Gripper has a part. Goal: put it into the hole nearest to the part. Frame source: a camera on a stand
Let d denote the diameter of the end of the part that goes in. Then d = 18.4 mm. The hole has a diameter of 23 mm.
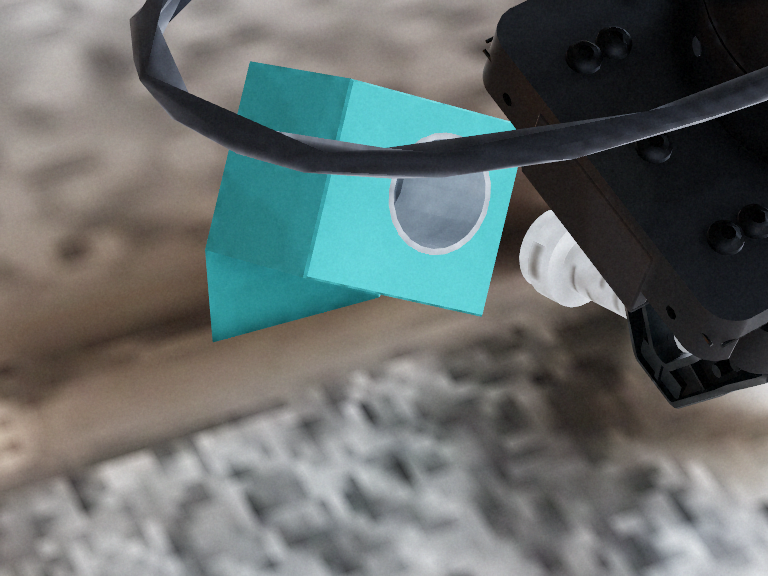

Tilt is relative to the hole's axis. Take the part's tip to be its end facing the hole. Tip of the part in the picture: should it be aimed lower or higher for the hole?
lower

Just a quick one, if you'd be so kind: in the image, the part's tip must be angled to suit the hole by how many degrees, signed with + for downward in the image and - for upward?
+10°

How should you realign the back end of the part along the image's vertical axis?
Tilt it up

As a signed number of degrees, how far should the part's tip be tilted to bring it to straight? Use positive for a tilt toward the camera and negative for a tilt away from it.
-8°

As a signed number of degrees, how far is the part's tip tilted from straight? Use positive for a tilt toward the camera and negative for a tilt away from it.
+8°

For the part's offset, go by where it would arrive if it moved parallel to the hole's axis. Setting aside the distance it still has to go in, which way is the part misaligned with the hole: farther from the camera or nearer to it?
Farther

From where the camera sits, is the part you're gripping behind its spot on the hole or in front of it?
Behind

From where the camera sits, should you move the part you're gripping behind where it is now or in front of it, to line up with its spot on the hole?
In front

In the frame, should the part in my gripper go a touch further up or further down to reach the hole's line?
up
